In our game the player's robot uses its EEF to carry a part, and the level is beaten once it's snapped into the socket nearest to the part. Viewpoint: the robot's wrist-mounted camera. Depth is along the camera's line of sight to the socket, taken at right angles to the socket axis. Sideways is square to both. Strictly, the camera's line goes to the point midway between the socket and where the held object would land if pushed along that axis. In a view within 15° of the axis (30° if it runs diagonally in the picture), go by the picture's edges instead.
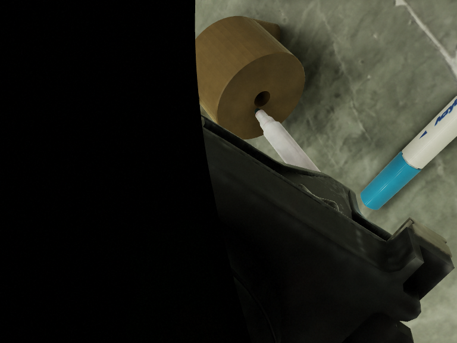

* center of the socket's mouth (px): x=262, y=99
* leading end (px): x=256, y=109
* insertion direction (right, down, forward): [-0.48, -0.64, 0.60]
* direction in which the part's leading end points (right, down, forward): [-0.43, -0.65, 0.62]
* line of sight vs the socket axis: 49°
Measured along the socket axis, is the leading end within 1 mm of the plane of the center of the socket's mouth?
yes
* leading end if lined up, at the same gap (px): x=262, y=99
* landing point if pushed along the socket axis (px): x=255, y=108
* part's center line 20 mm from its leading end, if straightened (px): x=278, y=134
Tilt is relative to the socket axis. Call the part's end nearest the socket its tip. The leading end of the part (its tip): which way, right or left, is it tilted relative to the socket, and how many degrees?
Right, 2°
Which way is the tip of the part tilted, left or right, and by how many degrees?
Right, 2 degrees
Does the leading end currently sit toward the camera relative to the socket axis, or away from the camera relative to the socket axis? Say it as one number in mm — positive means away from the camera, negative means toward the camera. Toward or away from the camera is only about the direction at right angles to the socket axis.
2.1
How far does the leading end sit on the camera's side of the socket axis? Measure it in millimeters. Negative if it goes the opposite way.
-2.1
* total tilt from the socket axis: 3°
